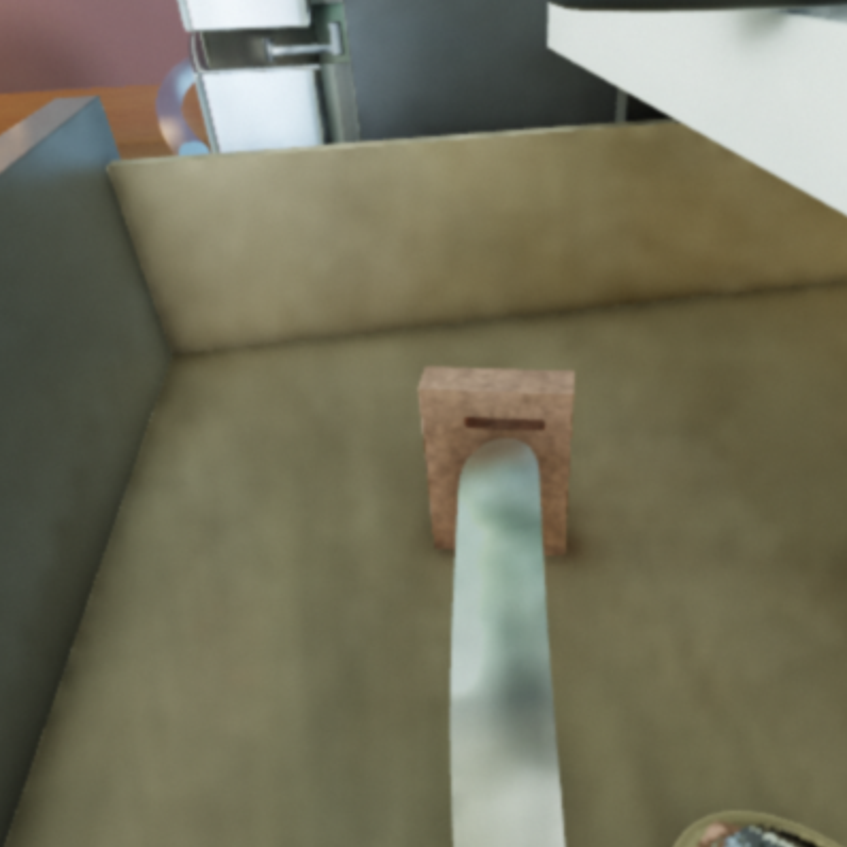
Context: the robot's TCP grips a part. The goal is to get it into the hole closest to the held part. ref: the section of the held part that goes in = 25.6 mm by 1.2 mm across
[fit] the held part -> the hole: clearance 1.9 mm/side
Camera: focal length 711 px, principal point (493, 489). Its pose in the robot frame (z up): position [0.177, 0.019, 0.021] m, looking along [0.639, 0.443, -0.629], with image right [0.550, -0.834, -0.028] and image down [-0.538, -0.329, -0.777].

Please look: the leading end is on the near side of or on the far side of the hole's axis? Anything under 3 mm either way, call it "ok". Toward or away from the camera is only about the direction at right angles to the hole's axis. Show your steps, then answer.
Leading end at (498, 439), hole at (504, 424)
Gap along the axis ≈ 3.2 mm
Pushed straight in, it lands at (498, 434)
Its miss has a component of 11.1 px to the far side
Scale that way ≈ 2.27 px/mm
Offset = 11.1 / 2.27 = 4.9 mm
Answer: far side

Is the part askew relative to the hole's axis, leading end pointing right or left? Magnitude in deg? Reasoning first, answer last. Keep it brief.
Leading end at (498, 439)
50 mm back along its center line: (499, 547)
If it were straight, that would be at (481, 533)
The difference has a component of 20.2 px right
At about 3.22 px/mm, that's 20.2 / 3.22 = 6.3 mm
Its back end leans asin(6.3 / 50) = 7° that way, so its leading end points left
Answer: left, 7 deg

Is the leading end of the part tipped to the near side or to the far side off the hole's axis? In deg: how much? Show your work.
Leading end at (498, 439)
50 mm back along its center line: (499, 547)
If it were straight, that would be at (481, 533)
The difference has a component of 13.2 px to the far side
At about 2.34 px/mm, that's 13.2 / 2.34 = 5.6 mm
Its back end leans asin(5.6 / 50) = 6° that way, so its leading end points to the near side
Answer: near side, 6 deg

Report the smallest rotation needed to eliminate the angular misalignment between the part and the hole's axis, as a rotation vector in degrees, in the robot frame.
[-3, 7, -6]

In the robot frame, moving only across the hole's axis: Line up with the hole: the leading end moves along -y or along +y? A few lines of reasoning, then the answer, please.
Move right ≈ 1.4 mm, along [0.45, -0.88, -0.16]
Move to the far side ≈ -4.9 mm, along [-0.07, 0.14, -0.99]
y: 1.4 × -0.88 + -4.9 × 0.14 = -1.9 mm
Answer: -y

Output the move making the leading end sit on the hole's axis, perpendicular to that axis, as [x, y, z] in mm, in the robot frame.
[1.0, -1.9, 4.6]

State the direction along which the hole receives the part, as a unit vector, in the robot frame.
[0.89, 0.46, 0.00]

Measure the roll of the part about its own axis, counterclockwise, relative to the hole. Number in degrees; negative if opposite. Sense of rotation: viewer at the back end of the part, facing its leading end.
14

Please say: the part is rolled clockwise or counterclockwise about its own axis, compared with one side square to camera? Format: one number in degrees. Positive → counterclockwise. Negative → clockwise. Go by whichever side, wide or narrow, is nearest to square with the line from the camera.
15
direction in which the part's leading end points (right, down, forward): [-0.01, -0.73, 0.69]
